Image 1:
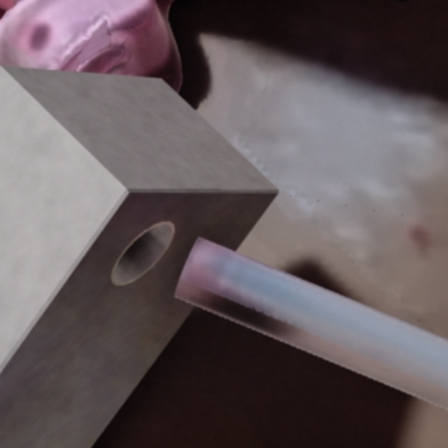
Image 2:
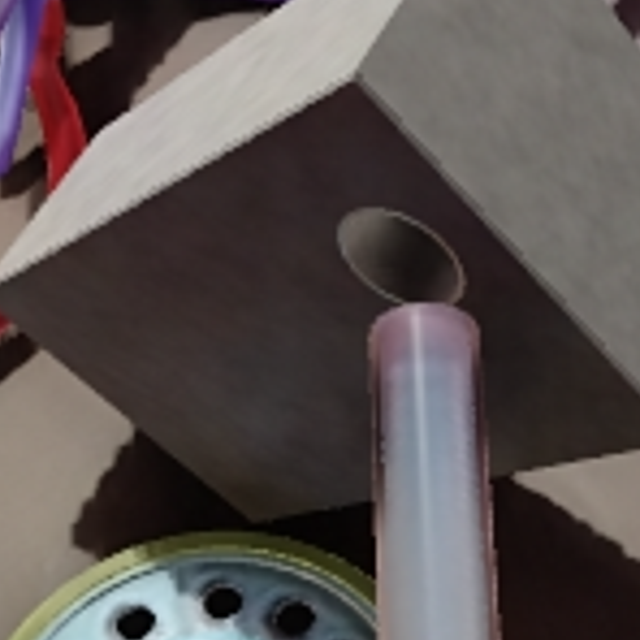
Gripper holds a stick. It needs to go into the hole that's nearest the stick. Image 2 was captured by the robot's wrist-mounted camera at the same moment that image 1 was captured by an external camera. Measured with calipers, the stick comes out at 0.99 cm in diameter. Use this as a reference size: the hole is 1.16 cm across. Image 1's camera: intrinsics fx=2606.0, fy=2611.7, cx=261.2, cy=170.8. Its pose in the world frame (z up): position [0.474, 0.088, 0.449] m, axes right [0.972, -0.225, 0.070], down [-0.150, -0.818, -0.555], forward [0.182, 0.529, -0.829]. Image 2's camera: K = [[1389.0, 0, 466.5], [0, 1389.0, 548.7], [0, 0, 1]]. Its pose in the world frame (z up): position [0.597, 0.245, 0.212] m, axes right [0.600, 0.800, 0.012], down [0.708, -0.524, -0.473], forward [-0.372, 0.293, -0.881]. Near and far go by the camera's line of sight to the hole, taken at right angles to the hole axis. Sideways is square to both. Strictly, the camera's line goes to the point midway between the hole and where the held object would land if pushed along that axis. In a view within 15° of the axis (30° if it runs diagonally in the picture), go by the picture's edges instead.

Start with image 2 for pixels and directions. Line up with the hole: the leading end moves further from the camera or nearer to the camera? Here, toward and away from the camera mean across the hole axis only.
Nearer
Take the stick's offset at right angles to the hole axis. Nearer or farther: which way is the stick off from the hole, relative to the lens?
Farther
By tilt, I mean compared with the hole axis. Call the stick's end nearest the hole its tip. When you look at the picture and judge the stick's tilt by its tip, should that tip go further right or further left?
The tip should go further right.
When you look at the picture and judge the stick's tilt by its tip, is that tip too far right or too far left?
The tip is too far left.
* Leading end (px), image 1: (186, 266)
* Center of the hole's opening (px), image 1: (143, 253)
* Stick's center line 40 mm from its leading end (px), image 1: (429, 367)
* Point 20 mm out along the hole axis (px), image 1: (231, 340)
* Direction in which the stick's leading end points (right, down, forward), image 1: [-0.92, -0.38, 0.07]
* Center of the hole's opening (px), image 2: (401, 260)
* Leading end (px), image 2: (424, 333)
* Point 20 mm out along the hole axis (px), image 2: (303, 427)
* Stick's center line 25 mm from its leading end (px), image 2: (436, 587)
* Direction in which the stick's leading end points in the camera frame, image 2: [-0.05, -0.92, 0.39]
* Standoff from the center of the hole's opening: 5.0 mm
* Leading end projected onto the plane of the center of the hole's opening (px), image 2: (446, 293)
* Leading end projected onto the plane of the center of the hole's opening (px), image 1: (165, 245)
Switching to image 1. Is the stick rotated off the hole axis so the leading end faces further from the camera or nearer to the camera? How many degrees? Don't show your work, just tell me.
Nearer, 16 degrees
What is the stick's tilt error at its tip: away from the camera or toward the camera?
The tip is off by 16° toward the camera.
